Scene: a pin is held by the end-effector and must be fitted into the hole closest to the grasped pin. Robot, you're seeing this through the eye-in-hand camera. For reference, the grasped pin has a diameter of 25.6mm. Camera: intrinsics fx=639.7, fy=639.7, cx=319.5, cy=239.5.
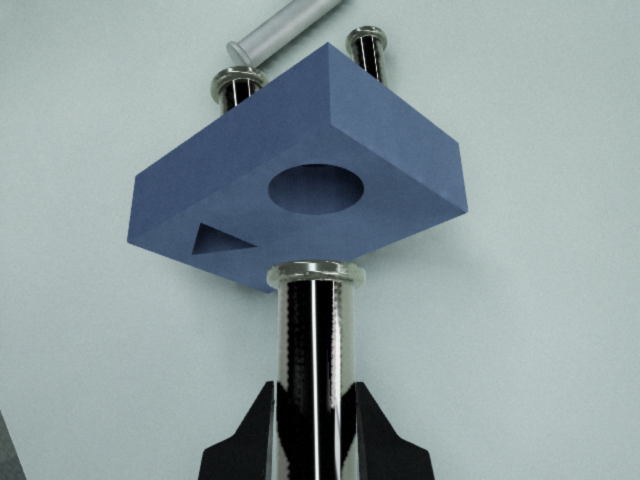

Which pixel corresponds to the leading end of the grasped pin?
x=316, y=269
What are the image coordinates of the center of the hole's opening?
x=315, y=191
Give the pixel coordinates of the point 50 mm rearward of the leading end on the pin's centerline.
x=316, y=473
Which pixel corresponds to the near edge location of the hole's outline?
x=315, y=163
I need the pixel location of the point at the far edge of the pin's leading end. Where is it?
x=316, y=279
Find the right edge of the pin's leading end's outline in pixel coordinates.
x=365, y=269
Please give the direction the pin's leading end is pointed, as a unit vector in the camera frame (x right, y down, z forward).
[0.00, -0.97, 0.26]
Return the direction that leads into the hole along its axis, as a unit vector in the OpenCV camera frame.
[-0.02, -0.89, 0.46]
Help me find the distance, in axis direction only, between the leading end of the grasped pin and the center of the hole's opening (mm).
25.1 mm
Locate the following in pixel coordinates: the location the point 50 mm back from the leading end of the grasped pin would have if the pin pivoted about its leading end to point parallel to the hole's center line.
x=320, y=472
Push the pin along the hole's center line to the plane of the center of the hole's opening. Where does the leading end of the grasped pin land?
x=314, y=187
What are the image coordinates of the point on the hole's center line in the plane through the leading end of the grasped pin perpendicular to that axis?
x=317, y=272
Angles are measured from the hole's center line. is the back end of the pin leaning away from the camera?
yes
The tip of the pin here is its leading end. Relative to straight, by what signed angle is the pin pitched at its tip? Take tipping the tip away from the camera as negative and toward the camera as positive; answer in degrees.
+12.4°
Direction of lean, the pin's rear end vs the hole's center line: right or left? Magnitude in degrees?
Left, 1.2 deg
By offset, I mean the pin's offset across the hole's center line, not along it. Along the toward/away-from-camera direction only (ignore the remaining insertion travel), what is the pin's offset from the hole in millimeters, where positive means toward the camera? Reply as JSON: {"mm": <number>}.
{"mm": 1.8}
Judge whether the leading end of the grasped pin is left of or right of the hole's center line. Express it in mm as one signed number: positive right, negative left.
-0.3
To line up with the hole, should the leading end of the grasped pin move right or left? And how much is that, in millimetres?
Right, 0.3 mm
